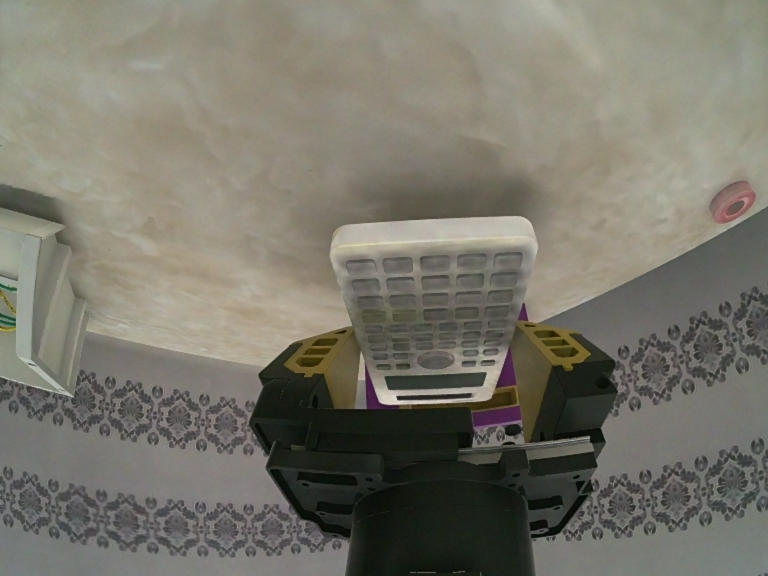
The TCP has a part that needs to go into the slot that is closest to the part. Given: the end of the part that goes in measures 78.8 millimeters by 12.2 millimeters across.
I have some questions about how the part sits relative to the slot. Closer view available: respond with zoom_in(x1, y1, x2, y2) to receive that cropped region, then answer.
zoom_in(290, 180, 570, 460)
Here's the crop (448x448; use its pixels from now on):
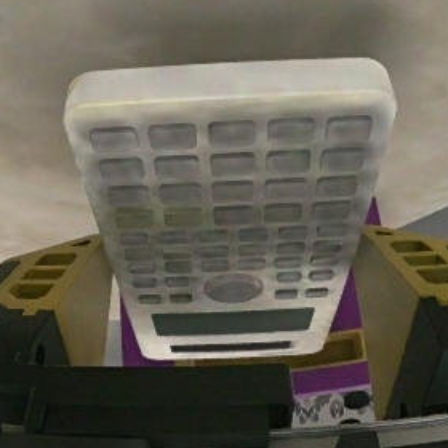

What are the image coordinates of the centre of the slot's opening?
[278, 356]

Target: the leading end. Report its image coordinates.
[232, 346]

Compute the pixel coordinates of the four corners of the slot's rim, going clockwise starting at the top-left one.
[191, 351], [359, 331], [364, 358], [193, 379]

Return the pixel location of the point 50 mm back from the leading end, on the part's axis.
[232, 299]

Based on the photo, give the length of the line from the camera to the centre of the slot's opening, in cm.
27.9 cm

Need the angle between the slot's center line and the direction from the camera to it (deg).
10°

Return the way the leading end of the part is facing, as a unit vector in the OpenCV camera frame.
[0.12, 0.60, 0.79]

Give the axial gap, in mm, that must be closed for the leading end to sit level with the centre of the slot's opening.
Can't tell exactly from nearly end-on: probably 7 to 36 mm. A look from the side would help.

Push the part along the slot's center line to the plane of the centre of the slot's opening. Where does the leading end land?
[232, 350]

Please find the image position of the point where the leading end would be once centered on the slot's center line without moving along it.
[280, 352]

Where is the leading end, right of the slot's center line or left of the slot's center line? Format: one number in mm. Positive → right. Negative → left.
-21.1

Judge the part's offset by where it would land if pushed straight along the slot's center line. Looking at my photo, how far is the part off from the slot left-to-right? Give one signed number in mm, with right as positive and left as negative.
-21.1 mm

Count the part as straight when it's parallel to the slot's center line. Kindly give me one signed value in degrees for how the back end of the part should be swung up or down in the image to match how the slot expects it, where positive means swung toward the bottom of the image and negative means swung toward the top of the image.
+11°

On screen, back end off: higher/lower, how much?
Higher, 11°

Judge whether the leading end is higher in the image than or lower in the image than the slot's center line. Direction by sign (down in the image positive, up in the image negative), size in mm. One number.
-4.1

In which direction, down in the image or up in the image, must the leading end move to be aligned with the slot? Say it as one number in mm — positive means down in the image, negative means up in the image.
+4.1

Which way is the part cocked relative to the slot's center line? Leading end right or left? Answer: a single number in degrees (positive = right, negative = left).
-1

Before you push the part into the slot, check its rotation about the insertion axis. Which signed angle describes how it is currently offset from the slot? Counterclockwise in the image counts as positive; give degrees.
-4°

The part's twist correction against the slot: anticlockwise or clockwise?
The twist correction is anticlockwise.
